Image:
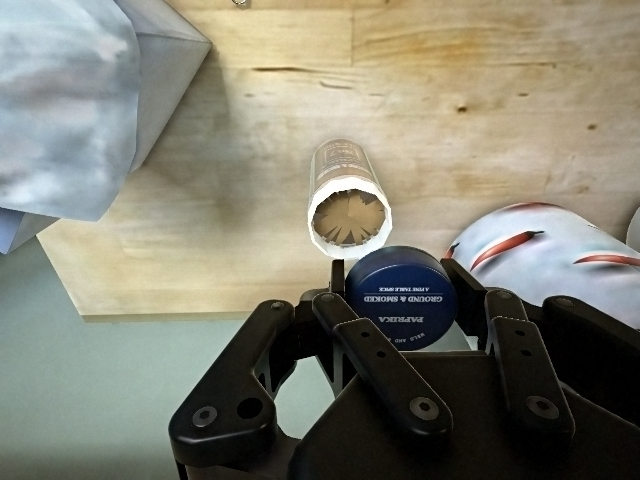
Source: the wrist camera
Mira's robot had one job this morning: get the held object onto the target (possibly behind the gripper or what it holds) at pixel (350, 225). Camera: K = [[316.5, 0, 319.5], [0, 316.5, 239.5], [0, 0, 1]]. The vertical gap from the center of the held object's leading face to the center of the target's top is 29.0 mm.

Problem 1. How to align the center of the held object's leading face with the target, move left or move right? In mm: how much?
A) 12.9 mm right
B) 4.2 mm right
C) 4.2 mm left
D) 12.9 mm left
D

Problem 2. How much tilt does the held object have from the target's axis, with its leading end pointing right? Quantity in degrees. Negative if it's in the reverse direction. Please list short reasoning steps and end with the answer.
Leading end at (395, 292)
10 mm back along its center line: (398, 304)
If it were straight, that would be at (399, 305)
The difference has a component of 0.3 px left
At about 2.17 px/mm, that's 0.3 / 2.17 = 0.1 mm
Its back end leans asin(0.1 / 10) = 1° that way, so its leading end points right
=> 1

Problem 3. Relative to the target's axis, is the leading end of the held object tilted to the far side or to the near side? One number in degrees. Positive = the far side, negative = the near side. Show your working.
If it were straight, the held object would be seen about 42° from end-on
It's seen about 36° from end-on
Its back end leans 42 - 36 = 6° to the near side, so its leading end points to the far side
=> 6

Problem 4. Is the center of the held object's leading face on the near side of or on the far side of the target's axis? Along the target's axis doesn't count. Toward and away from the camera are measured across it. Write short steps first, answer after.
Leading end at (395, 292), target at (350, 225)
Gap along the axis ≈ 29.0 mm
Pushed straight on, it lands at (383, 259)
Its miss has a component of 41.2 px to the far side
Scale that way ≈ 1.51 px/mm
Offset = 41.2 / 1.51 = 27.3 mm
=> far side
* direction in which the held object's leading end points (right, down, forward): [0.03, -0.42, 0.91]
